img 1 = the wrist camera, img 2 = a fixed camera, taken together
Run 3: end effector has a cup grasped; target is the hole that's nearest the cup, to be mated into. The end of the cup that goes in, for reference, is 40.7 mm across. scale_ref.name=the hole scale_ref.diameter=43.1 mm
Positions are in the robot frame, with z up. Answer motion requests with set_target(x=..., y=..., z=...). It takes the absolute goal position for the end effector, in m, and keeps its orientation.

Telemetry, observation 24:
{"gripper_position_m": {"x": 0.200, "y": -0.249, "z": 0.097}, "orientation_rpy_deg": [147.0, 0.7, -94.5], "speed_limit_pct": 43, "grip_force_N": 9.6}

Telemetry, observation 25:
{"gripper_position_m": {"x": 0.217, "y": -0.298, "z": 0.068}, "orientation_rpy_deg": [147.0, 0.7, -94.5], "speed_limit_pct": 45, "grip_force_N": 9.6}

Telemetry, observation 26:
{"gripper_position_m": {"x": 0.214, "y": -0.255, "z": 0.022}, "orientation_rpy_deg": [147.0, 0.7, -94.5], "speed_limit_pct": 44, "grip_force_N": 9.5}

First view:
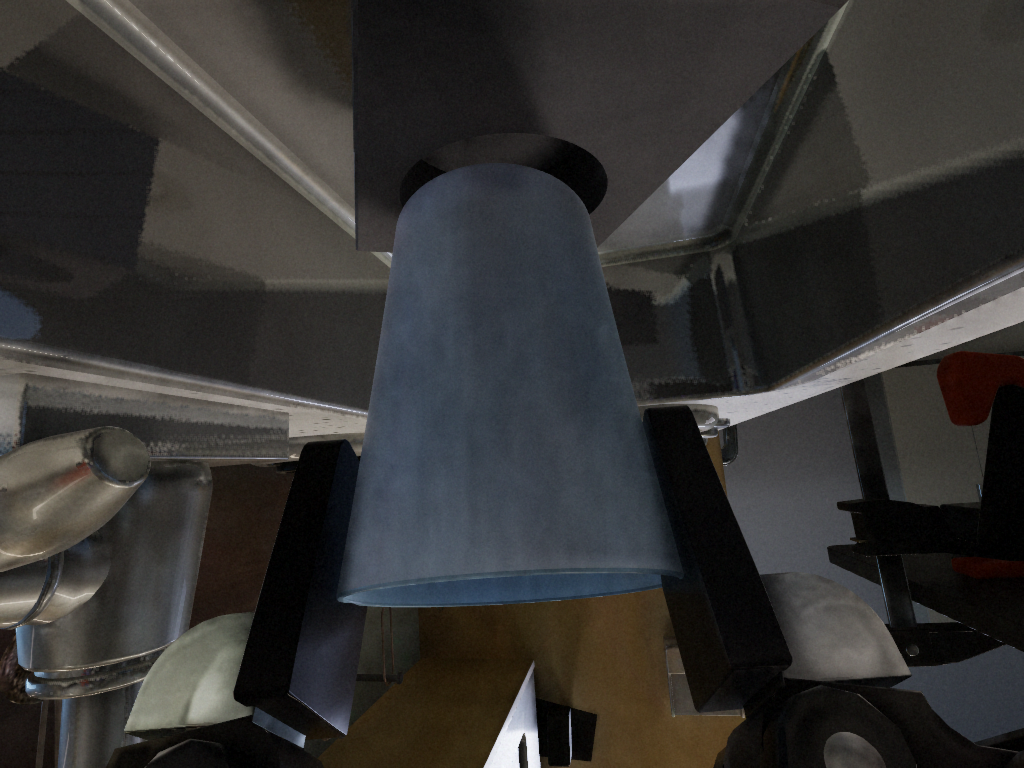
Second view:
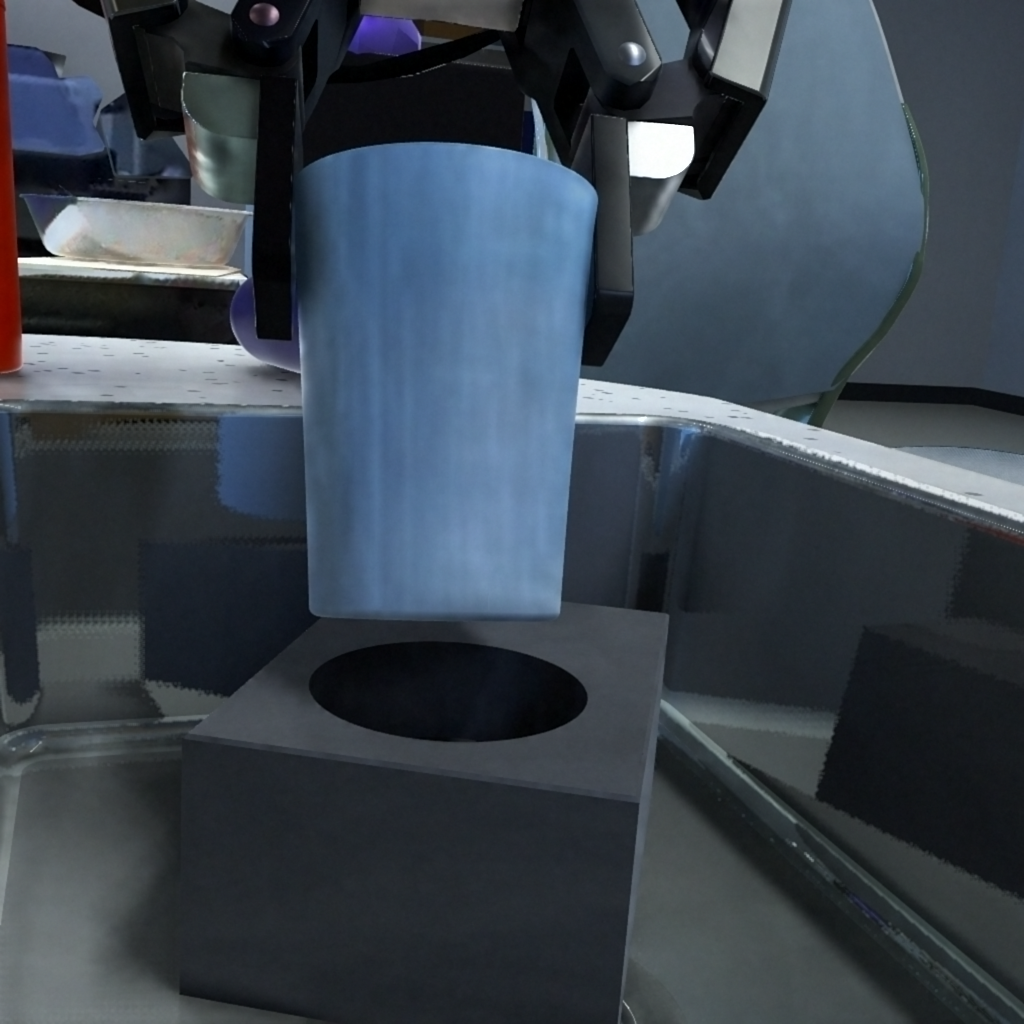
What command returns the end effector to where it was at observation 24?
set_target(x=0.200, y=-0.249, z=0.097)
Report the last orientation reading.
[147.0, 0.7, -94.5]
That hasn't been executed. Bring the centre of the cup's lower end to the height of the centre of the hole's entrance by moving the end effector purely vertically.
set_target(x=0.214, y=-0.255, z=0.012)
